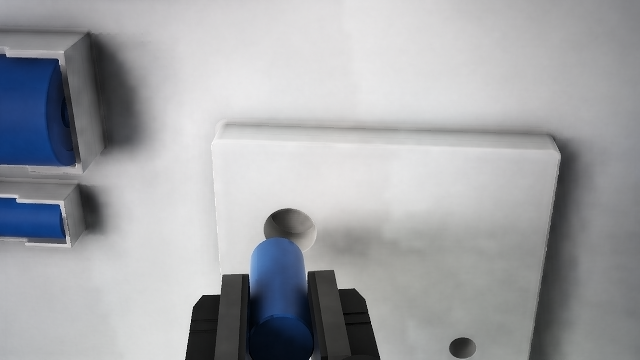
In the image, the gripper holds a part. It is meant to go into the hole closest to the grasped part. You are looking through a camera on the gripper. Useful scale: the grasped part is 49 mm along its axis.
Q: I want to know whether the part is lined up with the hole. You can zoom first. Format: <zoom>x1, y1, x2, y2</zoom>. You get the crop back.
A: <zoom>150, 90, 420, 360</zoom>
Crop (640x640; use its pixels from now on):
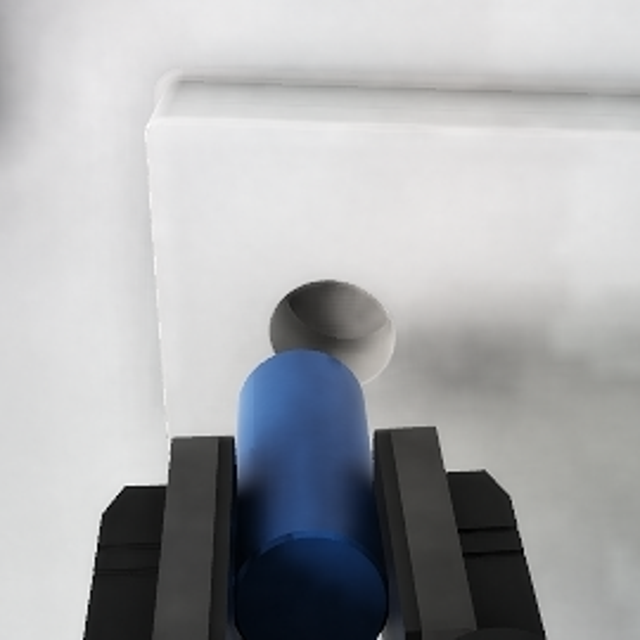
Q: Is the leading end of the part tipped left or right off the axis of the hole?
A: Left
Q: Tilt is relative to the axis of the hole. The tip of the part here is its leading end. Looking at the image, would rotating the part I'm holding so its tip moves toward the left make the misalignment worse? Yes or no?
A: Yes
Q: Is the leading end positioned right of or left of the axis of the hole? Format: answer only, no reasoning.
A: Left
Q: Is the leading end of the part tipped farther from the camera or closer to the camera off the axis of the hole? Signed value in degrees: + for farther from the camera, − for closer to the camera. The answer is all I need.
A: 11
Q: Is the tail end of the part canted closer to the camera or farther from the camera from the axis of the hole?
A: Closer
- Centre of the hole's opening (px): [331, 335]
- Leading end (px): [301, 407]
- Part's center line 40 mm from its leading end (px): [309, 560]
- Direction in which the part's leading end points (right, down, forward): [-0.07, -0.30, 0.95]
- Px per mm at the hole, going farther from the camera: 6.3
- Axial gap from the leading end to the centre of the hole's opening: 17.7 mm
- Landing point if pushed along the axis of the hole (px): [318, 335]
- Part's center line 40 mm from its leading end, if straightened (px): [252, 612]
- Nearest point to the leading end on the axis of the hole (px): [315, 407]
